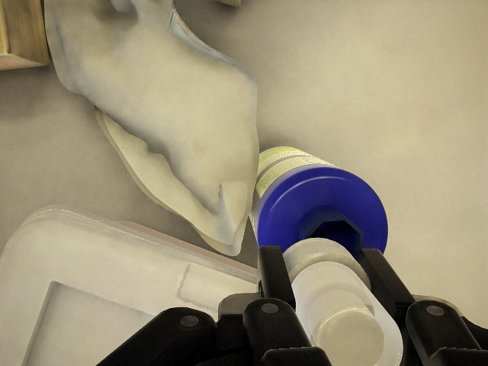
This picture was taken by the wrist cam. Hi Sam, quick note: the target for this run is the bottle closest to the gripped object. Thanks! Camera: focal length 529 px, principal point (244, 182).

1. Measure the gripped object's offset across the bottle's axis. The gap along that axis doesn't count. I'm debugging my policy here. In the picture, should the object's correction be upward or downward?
Upward
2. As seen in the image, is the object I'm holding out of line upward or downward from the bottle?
downward
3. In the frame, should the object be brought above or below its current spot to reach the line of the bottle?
Above
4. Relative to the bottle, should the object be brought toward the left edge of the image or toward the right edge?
It should be brought toward the right edge.
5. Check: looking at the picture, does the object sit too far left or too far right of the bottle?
Too far left
